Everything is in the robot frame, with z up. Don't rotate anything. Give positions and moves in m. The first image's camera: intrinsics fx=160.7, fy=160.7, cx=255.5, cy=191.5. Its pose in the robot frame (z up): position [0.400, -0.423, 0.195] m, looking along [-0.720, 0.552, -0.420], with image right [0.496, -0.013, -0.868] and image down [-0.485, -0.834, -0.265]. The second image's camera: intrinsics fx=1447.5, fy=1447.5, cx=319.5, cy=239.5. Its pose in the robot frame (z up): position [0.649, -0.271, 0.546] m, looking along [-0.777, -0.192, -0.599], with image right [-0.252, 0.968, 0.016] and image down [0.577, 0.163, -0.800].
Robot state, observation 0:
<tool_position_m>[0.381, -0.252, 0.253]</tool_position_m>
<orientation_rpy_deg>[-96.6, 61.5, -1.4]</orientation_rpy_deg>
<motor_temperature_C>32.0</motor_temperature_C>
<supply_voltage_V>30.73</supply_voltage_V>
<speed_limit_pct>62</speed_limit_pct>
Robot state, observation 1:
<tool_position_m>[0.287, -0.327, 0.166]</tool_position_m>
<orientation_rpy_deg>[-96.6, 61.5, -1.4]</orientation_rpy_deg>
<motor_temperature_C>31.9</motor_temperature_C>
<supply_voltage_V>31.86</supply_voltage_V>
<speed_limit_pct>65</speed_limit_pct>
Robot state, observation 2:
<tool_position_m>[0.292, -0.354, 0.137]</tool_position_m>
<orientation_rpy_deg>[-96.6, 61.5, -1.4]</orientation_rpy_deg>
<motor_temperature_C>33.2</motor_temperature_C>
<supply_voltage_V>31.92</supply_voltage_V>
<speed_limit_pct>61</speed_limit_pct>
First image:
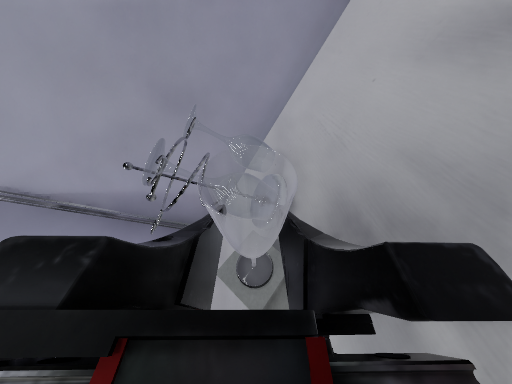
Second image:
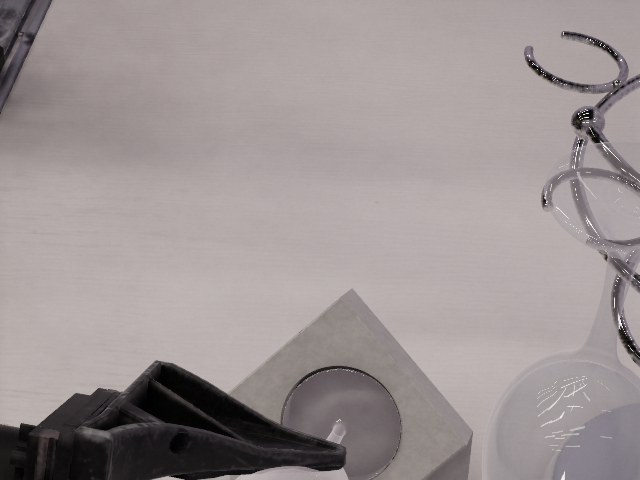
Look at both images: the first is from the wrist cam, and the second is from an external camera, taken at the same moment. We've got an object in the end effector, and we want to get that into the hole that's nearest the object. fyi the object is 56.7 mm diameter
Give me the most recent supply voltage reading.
31.92 V
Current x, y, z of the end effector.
[0.292, -0.354, 0.137]
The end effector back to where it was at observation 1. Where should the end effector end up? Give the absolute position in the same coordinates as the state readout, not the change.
[0.287, -0.327, 0.166]
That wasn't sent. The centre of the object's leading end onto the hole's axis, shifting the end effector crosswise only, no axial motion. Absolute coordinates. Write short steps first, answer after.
Now at [0.292, -0.354, 0.137]
Move by [0.000, -0.001, -0.001]
x: 0.292 + 0.000 = 0.292
y: -0.354 - 0.001 = -0.355
z: 0.137 - 0.001 = 0.136
=> [0.292, -0.355, 0.136]
